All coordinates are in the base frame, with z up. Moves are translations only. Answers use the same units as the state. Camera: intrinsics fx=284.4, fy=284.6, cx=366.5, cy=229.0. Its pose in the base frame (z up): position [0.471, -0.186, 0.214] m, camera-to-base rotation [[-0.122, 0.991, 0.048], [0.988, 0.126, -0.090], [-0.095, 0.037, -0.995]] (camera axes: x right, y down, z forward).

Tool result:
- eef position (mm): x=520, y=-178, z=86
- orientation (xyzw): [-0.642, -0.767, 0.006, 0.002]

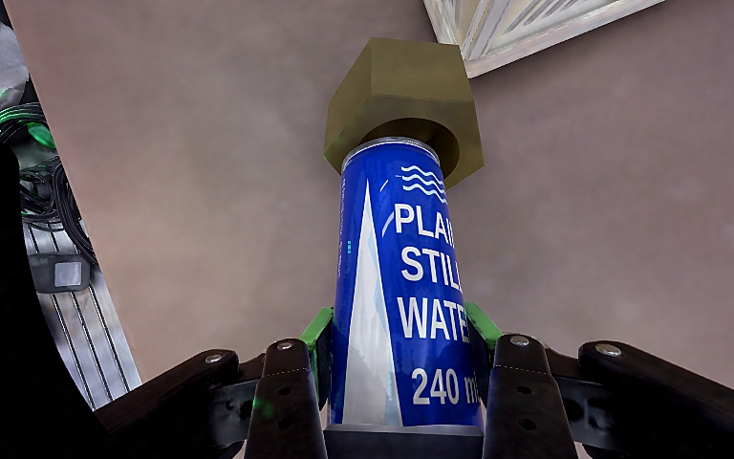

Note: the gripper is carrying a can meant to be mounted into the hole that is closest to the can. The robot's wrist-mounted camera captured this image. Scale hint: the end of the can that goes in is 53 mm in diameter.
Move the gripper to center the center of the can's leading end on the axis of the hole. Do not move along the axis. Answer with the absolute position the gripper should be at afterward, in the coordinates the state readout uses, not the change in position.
x=516, y=-170, z=90
